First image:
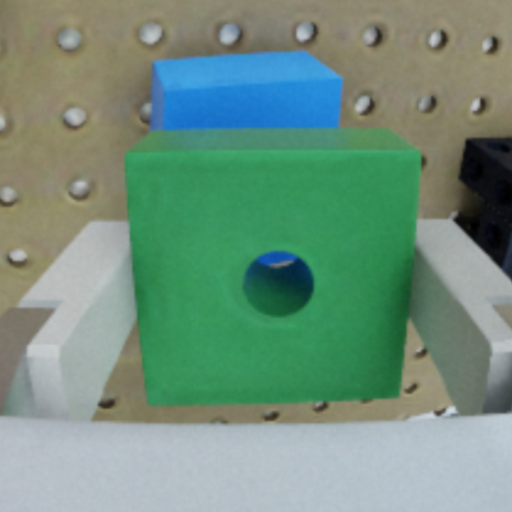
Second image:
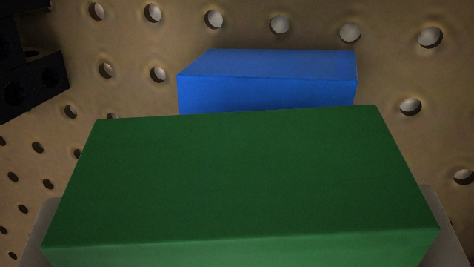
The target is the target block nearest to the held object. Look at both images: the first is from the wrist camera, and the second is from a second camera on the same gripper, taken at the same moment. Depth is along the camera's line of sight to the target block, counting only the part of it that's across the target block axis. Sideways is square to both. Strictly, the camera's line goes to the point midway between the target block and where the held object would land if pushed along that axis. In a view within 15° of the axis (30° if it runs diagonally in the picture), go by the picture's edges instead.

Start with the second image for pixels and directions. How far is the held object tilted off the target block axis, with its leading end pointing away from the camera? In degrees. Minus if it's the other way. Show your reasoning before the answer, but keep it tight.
Leading end at (237, 197)
10 mm back along its center line: (238, 229)
If it were straight, that would be at (227, 222)
The difference has a component of 3.7 px further from the camera
At about 2.89 px/mm, that's 3.7 / 2.89 = 1.3 mm
Its rear end leans asin(1.3 / 10) = 7° that way, so its leading end points nearer to the camera
Answer: -7
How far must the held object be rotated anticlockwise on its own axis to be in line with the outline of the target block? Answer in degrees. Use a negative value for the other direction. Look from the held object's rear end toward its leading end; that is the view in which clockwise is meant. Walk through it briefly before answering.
Across its leading end, its midline runs from (125, 201) to (350, 193)
Matched to the target block, that would run from (124, 201) to (350, 193)
So it's rolled about 0°
Answer: 0
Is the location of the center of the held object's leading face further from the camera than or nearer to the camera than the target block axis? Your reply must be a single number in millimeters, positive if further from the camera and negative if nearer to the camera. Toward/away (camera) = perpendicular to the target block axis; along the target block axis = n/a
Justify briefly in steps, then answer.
The second image: leading end at (237, 197), target block at (257, 161)
The first image: leading end at (272, 242), target block at (248, 184)
Let g be the gap along the axis, d the offset away from the second image's camera, and s the offset to the right in the second image
s ≈ -1.4 mm
In the second image it looks 10.9 mm out along the axis: 0.57 g + 0.82 d + 0.01 s = 10.9
In the first image it looks 16.3 mm out along the axis: 0.5 g - 0.62 d - 0.61 s = 16.3
Solving: g = 25.5 mm, d = -4.4 mm
Answer: -4.4
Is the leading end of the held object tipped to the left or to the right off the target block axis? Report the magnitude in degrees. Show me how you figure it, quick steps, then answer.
Leading end at (237, 197)
10 mm back along its center line: (238, 229)
If it were straight, that would be at (227, 222)
The difference has a component of 13.2 px to the right
At about 4.03 px/mm, that's 13.2 / 4.03 = 3.3 mm
Its rear end leans asin(3.3 / 10) = 19° that way, so its leading end points to the left
Answer: 19 degrees left
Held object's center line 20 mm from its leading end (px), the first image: (272, 270)
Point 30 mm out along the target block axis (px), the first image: (277, 236)
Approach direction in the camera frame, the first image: [-0.31, -0.53, 0.79]
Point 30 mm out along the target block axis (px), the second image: (233, 221)
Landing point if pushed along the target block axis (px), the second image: (257, 150)
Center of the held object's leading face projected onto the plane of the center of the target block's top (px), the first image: (247, 198)
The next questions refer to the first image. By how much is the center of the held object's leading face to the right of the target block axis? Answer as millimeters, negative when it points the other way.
-2.1
